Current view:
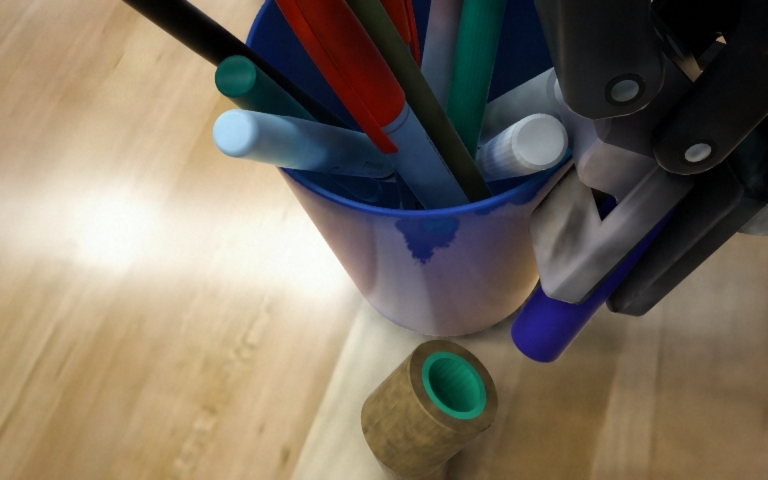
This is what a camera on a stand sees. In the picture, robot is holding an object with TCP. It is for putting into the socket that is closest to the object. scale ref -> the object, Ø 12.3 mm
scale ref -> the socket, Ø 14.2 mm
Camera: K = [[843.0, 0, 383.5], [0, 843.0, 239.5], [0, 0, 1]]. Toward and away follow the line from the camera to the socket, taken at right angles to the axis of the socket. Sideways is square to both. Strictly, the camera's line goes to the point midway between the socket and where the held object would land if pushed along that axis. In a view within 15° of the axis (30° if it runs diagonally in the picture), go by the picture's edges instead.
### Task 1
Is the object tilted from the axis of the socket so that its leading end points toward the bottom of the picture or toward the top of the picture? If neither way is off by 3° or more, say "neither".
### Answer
down

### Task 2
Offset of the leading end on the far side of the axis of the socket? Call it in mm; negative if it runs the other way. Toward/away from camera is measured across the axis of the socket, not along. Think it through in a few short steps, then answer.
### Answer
Leading end at (534, 341), socket at (454, 384)
Gap along the axis ≈ 24.2 mm
Pushed straight in, it lands at (473, 394)
Its miss has a component of 8.2 px further from the camera
Scale that way ≈ 2.96 px/mm
Offset = 8.2 / 2.96 = 2.8 mm
Answer: 2.8
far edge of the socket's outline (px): (470, 371)
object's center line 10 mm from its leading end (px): (557, 311)
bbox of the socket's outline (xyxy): [428, 358, 479, 412]
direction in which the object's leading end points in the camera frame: [-0.37, 0.70, 0.62]
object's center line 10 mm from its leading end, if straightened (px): (563, 316)
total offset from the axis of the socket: 5.3 mm
